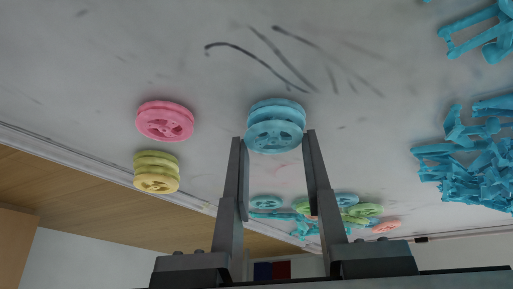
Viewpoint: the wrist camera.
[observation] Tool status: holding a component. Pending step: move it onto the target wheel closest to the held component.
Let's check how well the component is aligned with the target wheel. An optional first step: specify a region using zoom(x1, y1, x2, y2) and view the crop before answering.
zoom(200, 60, 320, 180)
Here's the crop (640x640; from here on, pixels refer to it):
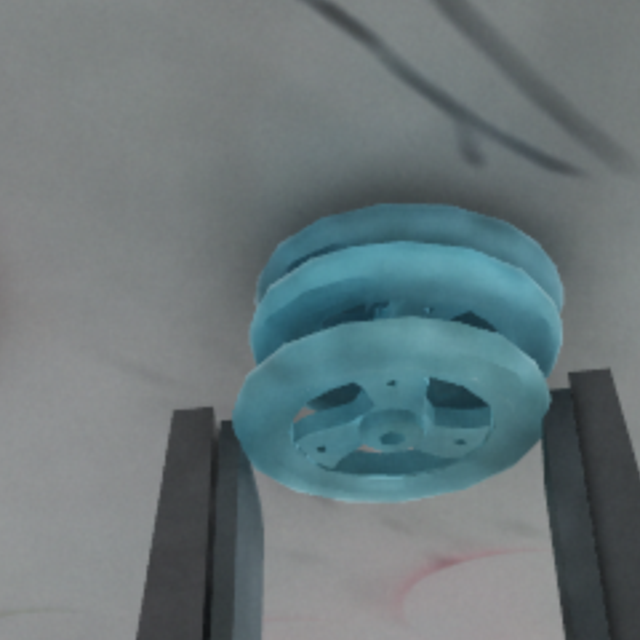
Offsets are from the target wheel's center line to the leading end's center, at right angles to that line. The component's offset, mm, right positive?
-1 mm
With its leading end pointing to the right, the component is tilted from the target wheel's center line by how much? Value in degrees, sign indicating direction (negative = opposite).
-4
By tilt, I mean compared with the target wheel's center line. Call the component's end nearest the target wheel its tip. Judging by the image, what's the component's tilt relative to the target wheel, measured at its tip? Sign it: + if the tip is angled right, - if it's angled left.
-4°
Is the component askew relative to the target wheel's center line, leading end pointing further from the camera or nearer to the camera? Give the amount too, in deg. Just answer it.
1° further
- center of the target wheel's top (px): [404, 362]
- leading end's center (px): [389, 393]
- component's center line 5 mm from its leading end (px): [392, 438]
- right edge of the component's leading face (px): [544, 385]
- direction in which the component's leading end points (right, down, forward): [-0.04, -0.87, 0.49]
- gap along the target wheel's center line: 0.003 m
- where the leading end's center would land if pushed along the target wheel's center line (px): [389, 365]
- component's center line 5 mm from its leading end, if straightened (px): [389, 439]
